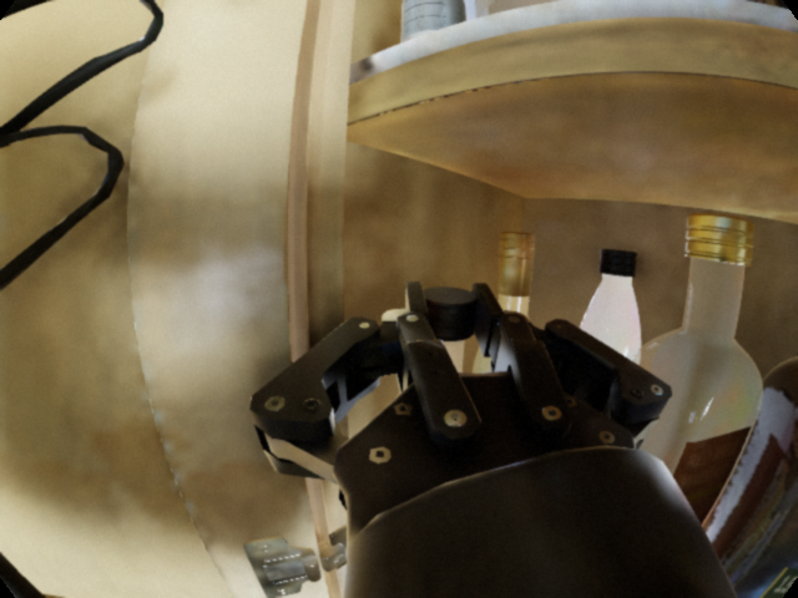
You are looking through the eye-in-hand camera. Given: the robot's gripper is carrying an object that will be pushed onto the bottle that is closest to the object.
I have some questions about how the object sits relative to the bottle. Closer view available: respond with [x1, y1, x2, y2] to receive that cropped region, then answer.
[390, 240, 520, 370]
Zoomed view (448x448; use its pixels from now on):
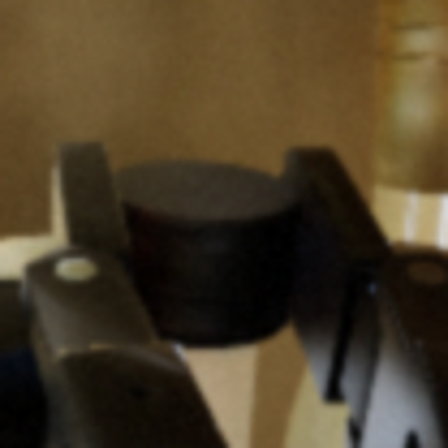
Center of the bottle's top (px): x=175, y=344
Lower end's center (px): x=191, y=307
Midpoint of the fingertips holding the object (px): x=191, y=206
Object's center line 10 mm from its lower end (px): x=196, y=245
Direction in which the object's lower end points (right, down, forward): [-0.02, 0.95, 0.32]
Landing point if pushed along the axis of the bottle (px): x=189, y=349
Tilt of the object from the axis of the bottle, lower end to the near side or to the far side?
Far side
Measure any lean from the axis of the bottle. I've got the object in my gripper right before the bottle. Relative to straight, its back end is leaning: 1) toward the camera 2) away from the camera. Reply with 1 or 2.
1
